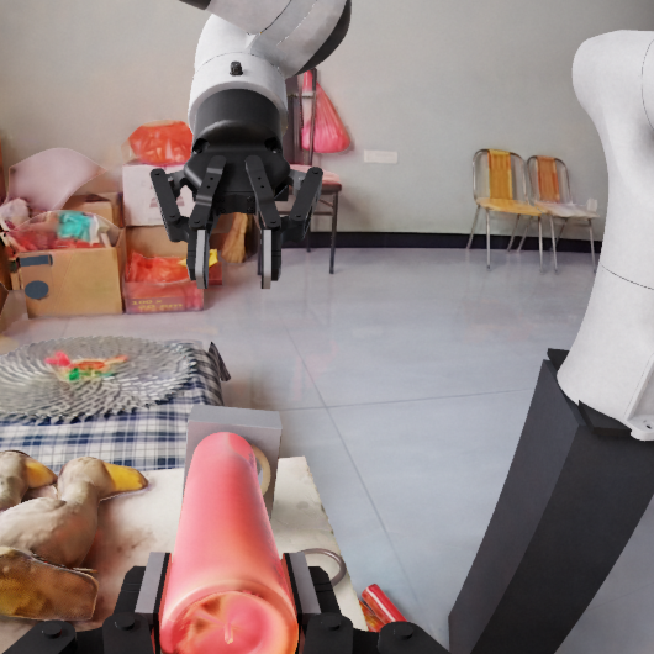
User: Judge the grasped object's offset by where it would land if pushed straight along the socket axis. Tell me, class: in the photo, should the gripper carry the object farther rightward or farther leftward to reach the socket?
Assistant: It should carry it farther rightward.
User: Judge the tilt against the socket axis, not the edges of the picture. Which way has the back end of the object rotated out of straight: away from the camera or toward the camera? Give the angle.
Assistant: Toward the camera, 6°
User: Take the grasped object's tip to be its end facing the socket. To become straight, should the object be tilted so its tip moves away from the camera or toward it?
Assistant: It should be tilted so its tip moves toward the camera.
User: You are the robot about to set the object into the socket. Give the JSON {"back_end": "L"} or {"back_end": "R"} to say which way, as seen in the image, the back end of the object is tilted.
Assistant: {"back_end": "R"}
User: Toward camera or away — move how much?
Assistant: 9.8 mm away from the camera.
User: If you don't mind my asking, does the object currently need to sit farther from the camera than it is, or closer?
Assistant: farther
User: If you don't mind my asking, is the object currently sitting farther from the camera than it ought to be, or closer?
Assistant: closer
